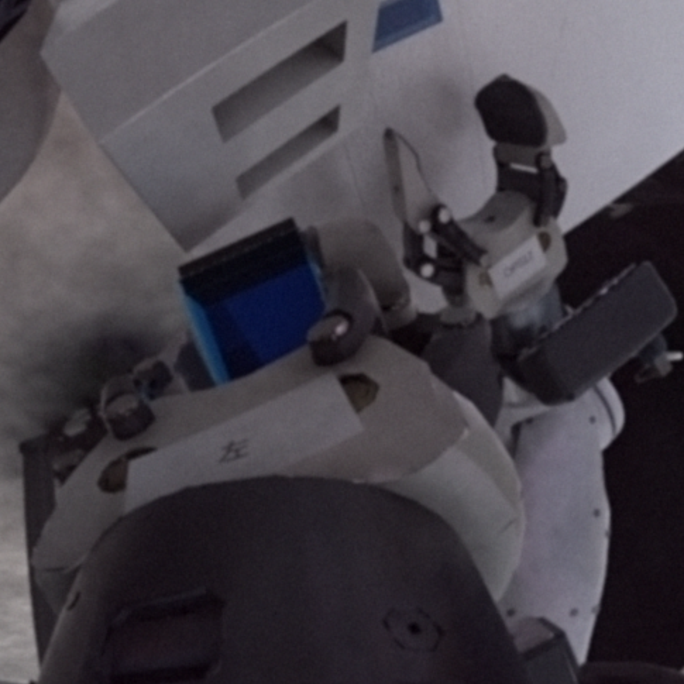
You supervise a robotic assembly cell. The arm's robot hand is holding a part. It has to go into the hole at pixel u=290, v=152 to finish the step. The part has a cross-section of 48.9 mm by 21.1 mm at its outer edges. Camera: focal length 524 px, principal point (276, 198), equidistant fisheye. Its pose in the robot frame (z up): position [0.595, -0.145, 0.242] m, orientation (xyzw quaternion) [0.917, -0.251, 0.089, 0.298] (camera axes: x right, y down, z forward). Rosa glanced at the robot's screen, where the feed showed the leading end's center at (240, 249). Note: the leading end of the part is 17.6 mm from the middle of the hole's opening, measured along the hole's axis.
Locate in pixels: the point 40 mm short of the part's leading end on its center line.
(276, 345)
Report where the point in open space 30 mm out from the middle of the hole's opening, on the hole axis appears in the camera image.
(340, 209)
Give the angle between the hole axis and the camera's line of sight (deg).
68 deg
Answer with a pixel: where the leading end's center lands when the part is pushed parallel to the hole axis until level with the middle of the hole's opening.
(213, 215)
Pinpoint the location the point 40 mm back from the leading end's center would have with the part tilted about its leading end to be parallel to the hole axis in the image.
(305, 333)
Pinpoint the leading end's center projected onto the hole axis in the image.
(319, 185)
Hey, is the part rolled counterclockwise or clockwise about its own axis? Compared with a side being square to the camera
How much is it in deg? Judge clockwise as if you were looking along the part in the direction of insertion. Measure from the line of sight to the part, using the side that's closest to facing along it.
counterclockwise, 7 deg
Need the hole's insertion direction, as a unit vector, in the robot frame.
[-0.14, 0.56, -0.81]
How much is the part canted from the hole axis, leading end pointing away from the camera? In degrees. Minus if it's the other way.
13
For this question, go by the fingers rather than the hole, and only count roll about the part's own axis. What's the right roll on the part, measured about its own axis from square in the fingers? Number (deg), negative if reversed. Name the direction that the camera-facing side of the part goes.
1
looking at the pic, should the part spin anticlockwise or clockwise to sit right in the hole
clockwise
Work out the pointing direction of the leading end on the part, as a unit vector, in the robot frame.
[0.11, 0.38, -0.92]
